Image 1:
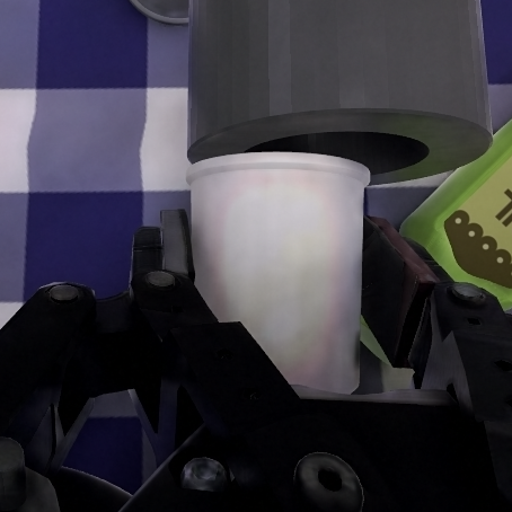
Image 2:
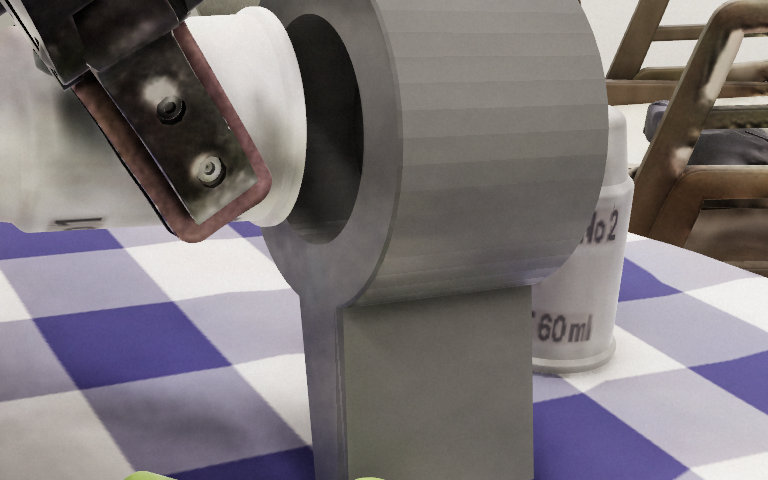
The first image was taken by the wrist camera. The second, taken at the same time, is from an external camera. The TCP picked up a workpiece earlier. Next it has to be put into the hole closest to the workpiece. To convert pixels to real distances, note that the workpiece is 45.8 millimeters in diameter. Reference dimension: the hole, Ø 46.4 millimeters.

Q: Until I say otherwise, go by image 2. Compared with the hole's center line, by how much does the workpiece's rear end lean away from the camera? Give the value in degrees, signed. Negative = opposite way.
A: +1.4
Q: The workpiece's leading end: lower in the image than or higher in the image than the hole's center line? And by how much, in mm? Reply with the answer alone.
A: Higher, 3.0 mm
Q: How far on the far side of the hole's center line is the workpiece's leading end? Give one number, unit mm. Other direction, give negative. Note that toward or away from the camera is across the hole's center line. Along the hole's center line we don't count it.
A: +13.7
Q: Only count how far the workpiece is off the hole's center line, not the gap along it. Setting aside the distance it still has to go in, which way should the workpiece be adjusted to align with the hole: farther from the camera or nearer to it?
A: Nearer
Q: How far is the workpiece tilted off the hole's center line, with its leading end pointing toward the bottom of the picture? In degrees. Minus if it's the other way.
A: -0.9
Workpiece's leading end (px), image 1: (275, 173)
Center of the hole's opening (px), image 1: (330, 158)
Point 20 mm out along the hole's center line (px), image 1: (333, 236)
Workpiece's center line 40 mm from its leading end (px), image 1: (273, 334)
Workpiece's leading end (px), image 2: (263, 117)
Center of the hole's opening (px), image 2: (309, 130)
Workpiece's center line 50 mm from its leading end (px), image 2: (17, 130)
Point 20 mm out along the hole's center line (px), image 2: (216, 134)
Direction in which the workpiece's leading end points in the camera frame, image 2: [0.88, -0.10, 0.46]
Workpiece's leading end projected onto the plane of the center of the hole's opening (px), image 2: (281, 117)
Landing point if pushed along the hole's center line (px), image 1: (275, 157)
